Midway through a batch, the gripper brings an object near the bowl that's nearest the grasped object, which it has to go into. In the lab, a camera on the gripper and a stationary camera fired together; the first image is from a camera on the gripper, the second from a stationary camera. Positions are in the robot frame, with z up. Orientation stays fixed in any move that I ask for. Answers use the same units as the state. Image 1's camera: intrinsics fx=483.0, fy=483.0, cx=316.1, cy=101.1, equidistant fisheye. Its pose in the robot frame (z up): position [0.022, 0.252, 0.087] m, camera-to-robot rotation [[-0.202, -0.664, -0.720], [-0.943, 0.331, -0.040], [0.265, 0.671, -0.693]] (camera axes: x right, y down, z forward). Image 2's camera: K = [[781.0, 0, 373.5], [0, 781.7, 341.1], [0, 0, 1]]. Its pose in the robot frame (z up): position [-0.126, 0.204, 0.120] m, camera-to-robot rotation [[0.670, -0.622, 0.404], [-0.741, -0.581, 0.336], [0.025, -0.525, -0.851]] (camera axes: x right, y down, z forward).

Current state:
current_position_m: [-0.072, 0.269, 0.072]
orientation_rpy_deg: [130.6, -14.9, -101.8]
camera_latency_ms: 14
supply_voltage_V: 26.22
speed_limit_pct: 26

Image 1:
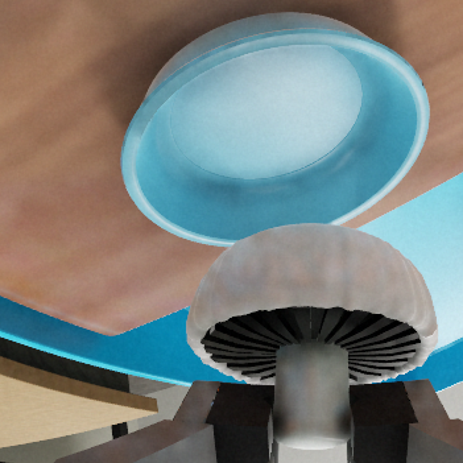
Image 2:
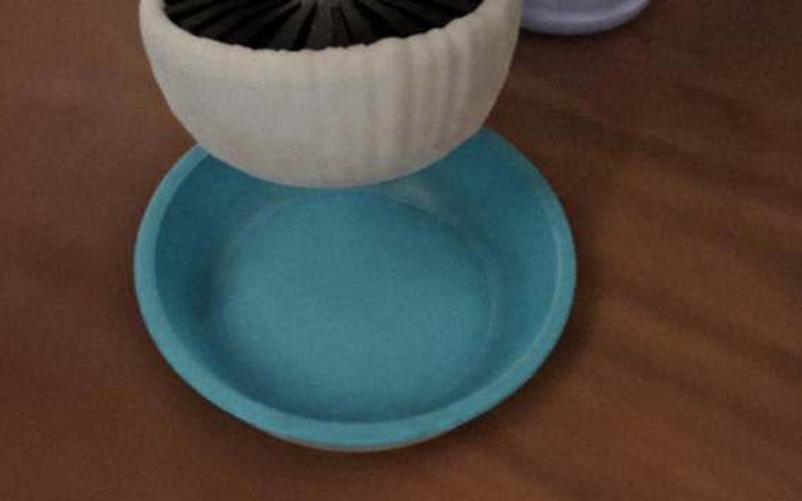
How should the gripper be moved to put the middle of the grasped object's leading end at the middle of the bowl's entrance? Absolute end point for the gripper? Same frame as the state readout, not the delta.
[-0.069, 0.268, 0.046]
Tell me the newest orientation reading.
[130.6, -14.9, -101.8]
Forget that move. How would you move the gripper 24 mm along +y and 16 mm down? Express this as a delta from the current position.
[0.000, 0.024, -0.016]
